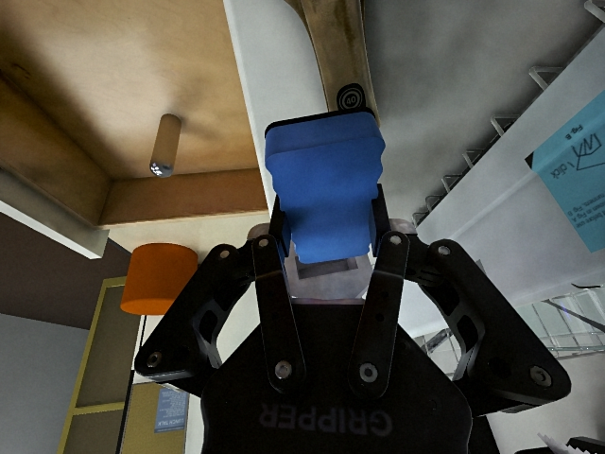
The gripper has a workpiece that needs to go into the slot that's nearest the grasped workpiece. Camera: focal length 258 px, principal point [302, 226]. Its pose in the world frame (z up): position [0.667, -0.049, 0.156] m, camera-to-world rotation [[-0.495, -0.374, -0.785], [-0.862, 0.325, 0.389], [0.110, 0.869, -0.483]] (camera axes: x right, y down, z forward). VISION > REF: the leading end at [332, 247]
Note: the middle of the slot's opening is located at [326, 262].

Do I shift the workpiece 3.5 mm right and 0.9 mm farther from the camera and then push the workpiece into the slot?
Not yet. That move goes the wrong way. Swing the workpiece's rear end 7.8° right and 3.2° closer to the camera, pivoting on its leading end. Turn it 5.1° counterclockwise, as seen from its rear end. Move the workpiece 3.5 mm left and 0.9 mm farther from the camera. Then guide it straight in.
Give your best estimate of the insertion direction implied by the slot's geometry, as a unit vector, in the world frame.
[-0.88, 0.48, 0.00]
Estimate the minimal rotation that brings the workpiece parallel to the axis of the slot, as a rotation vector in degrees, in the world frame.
[-3, -5, -6]
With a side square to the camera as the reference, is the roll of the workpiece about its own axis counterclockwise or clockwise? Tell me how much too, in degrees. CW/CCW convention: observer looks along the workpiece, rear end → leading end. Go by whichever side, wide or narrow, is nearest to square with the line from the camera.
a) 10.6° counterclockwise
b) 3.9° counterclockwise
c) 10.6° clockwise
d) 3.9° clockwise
b
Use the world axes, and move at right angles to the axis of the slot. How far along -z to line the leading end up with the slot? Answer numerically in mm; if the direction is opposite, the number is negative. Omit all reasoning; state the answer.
2.0
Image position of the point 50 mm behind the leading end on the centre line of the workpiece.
[328, 208]
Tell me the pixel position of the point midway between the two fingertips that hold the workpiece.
[328, 195]
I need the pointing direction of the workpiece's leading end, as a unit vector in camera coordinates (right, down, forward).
[0.15, 0.55, 0.82]
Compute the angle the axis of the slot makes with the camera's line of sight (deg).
21.4°
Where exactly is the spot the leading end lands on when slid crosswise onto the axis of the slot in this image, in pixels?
[328, 245]
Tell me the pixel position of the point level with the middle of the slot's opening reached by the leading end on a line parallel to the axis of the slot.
[329, 263]
